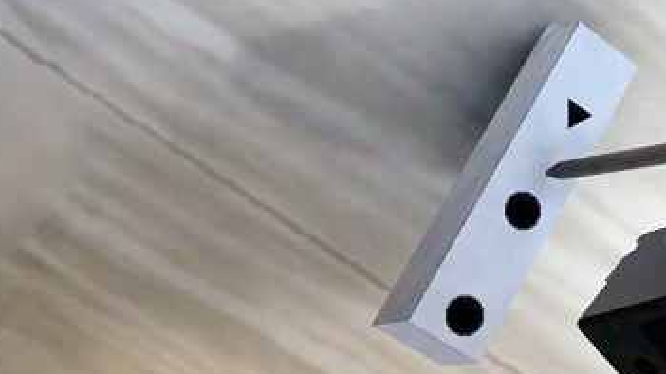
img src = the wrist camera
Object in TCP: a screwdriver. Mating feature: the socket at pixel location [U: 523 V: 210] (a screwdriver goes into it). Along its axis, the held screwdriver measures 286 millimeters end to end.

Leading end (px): (547, 173)
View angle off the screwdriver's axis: 25°
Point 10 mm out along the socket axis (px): (540, 206)
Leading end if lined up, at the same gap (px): (525, 210)
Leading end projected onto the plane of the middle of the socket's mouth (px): (545, 173)
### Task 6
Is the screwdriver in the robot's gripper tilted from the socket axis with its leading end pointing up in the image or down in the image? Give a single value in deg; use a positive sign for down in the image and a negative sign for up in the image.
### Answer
-3
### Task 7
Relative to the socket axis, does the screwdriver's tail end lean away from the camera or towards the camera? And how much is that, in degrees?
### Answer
Towards, 3°
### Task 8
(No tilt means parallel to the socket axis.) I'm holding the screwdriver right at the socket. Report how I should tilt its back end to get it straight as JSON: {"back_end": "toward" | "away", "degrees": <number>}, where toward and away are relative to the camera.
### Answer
{"back_end": "away", "degrees": 3}
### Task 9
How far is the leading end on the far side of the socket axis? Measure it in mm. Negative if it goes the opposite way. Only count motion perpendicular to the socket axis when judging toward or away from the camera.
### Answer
9.0
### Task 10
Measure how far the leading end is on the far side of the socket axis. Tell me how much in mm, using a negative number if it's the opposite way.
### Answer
9.0
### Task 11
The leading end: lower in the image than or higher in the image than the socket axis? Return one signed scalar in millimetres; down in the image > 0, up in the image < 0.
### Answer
-8.0
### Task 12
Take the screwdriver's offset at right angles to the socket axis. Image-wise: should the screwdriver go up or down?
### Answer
Down
